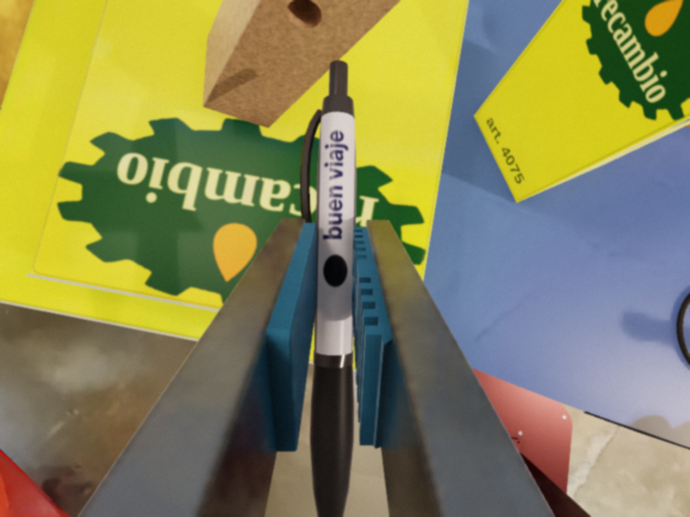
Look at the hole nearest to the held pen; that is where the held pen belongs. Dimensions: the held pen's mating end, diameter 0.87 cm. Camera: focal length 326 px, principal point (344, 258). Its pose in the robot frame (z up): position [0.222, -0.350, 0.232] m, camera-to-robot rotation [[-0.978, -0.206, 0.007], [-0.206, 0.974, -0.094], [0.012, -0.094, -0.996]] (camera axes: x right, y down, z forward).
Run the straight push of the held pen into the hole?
Not yet. Tilt the held pen's rear end 3° to the near side, pivoting on its leading end. Move the held pen 9.8 mm left and 2.4 mm to the near side. Then push it straight in.
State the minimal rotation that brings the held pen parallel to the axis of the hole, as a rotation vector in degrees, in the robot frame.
[3, 1, 0]
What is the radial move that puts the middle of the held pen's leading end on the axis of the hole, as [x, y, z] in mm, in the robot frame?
[9.4, 1.7, 3.2]
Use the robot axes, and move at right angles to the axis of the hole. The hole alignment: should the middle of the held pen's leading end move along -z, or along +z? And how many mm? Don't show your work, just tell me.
+z, 3.2 mm
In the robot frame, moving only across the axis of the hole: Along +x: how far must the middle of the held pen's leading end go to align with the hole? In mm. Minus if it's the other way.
9.4
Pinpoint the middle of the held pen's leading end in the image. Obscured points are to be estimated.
(338, 66)
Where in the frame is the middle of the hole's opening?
(304, 14)
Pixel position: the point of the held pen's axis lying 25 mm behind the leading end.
(337, 156)
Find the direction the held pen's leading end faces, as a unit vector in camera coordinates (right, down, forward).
[0.02, -1.00, 0.04]
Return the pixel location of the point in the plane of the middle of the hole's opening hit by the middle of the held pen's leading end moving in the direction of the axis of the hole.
(339, 25)
